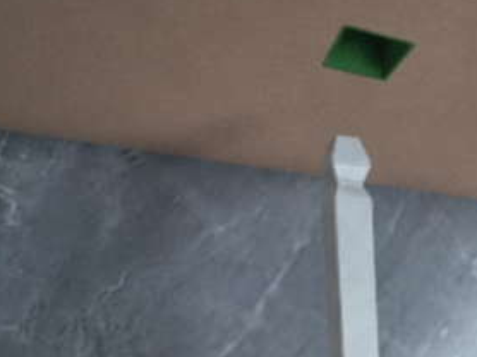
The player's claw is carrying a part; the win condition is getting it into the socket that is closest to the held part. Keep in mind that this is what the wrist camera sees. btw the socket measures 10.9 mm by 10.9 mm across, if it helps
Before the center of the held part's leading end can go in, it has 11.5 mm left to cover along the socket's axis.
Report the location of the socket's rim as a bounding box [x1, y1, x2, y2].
[325, 27, 411, 79]
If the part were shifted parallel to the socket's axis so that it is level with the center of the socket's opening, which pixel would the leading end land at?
(343, 70)
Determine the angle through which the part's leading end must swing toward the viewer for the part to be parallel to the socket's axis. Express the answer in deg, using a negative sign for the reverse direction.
0
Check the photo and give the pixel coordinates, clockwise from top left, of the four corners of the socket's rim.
(346, 27), (411, 44), (383, 79), (325, 65)
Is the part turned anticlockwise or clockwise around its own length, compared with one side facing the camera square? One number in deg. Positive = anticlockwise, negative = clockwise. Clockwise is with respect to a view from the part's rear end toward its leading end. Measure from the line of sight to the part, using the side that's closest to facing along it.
-21
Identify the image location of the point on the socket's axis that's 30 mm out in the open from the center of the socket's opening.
(363, 243)
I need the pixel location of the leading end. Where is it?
(342, 140)
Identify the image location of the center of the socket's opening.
(366, 55)
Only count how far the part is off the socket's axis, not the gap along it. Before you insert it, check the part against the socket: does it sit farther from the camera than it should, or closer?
Farther
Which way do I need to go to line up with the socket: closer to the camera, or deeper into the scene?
Closer to the camera.
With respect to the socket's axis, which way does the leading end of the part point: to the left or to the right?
left
